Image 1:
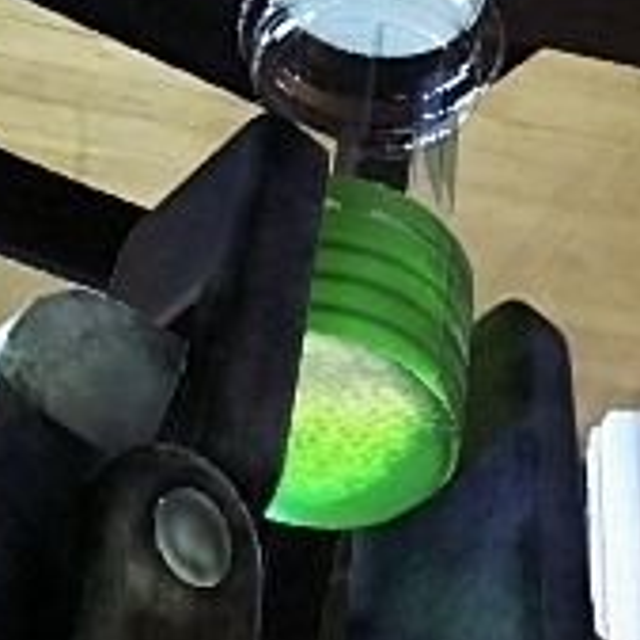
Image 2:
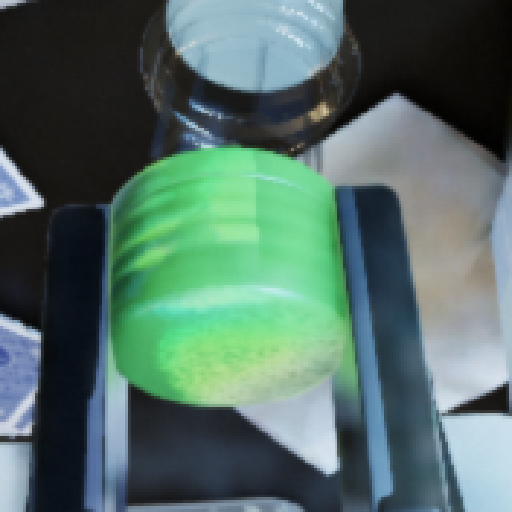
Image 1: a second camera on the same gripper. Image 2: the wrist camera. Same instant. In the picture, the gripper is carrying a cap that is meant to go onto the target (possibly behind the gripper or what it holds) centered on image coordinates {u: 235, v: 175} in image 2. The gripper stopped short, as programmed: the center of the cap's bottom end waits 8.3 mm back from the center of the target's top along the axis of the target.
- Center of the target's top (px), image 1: (350, 195)
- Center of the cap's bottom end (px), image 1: (337, 274)
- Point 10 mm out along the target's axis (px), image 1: (338, 285)
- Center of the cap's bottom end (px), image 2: (225, 220)
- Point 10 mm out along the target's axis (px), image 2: (227, 238)
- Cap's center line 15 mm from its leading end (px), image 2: (228, 335)
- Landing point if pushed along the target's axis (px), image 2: (232, 169)
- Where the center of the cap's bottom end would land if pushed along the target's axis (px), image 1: (346, 201)
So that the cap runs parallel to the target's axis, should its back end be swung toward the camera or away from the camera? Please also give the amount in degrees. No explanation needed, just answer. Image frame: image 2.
Toward, 4 degrees
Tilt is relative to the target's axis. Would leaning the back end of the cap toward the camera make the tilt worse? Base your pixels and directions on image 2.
No
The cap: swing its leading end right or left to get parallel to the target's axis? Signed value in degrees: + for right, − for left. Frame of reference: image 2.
7
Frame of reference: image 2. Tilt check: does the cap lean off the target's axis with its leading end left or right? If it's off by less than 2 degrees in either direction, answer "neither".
Left
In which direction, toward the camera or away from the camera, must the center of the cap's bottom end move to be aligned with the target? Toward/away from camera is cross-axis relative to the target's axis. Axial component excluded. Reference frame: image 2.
Away
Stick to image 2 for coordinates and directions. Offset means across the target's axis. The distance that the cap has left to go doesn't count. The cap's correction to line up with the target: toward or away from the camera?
Away
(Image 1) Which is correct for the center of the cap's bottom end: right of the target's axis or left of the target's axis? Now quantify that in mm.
Left, 0.3 mm
